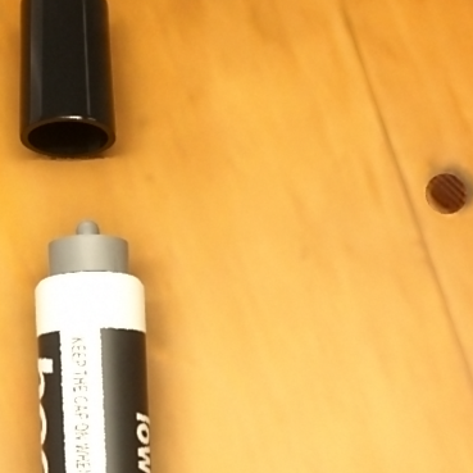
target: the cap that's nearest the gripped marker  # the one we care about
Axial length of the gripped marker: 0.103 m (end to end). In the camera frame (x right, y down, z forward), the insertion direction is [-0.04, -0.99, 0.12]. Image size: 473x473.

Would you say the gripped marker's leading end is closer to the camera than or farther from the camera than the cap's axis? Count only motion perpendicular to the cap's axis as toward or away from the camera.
Closer
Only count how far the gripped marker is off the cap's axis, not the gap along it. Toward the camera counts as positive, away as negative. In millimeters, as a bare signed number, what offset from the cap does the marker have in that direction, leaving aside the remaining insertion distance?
7.4
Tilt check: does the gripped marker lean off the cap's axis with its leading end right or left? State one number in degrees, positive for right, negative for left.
-1
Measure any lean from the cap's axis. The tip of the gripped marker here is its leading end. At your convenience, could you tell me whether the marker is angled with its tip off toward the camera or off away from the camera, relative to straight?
Toward
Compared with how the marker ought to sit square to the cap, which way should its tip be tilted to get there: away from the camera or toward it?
Away from the camera
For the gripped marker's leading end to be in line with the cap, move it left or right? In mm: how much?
Left, 2.8 mm
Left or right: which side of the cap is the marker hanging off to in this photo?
right
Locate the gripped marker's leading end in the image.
(87, 219)
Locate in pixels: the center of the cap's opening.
(68, 138)
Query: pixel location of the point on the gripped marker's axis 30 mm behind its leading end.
(94, 399)
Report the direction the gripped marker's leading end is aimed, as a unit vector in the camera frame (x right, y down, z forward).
[-0.05, -1.00, 0.07]
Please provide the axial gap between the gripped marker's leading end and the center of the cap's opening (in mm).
17.3 mm
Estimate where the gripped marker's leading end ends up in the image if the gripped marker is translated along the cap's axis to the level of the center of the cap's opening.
(84, 120)
